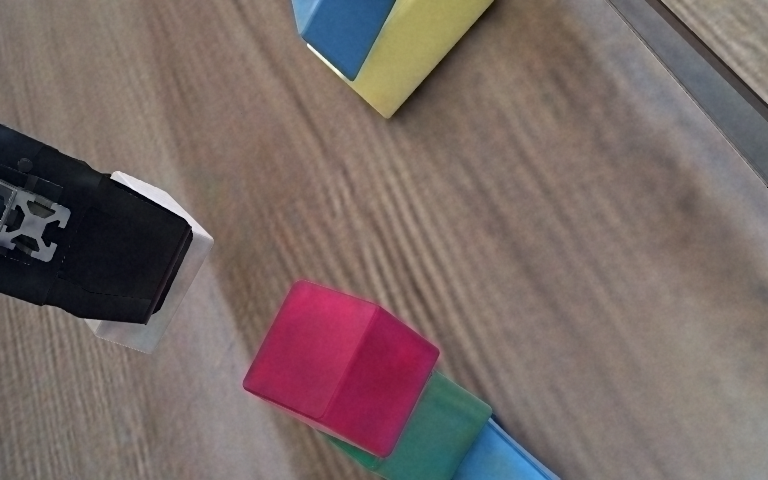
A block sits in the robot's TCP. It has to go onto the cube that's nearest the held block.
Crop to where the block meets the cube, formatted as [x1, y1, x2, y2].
[80, 70, 490, 480]
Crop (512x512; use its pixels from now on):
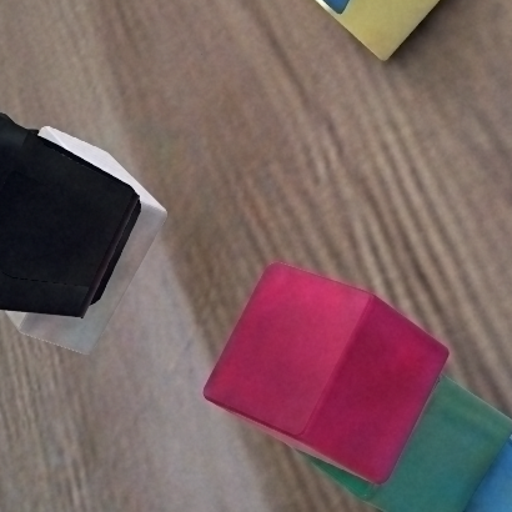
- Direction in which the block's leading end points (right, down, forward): [0.72, 0.33, 0.61]
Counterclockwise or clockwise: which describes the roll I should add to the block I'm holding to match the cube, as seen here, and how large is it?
Counterclockwise, 15°.
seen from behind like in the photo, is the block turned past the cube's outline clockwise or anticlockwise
clockwise
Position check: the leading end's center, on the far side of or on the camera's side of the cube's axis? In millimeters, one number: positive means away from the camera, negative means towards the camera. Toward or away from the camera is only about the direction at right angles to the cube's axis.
17.6
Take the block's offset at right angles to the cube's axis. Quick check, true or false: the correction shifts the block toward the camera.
True
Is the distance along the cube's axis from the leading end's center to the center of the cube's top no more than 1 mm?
No
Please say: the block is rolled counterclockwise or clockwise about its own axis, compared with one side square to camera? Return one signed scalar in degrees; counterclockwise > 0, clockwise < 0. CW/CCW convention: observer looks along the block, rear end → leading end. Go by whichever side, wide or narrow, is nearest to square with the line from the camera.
-15
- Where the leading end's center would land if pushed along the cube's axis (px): [222, 321]
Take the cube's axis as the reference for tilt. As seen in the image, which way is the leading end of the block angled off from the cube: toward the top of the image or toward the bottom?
top
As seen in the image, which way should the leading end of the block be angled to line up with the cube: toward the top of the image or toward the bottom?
bottom
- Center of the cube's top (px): [282, 344]
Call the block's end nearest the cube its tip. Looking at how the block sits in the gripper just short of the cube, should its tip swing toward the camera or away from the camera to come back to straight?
Its tip should swing 8° away from the camera.
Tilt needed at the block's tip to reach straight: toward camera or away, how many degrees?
Away, 8°
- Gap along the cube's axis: 34.4 mm
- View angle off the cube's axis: 45°
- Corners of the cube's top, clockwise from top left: [267, 255], [372, 292], [298, 442], [196, 394]
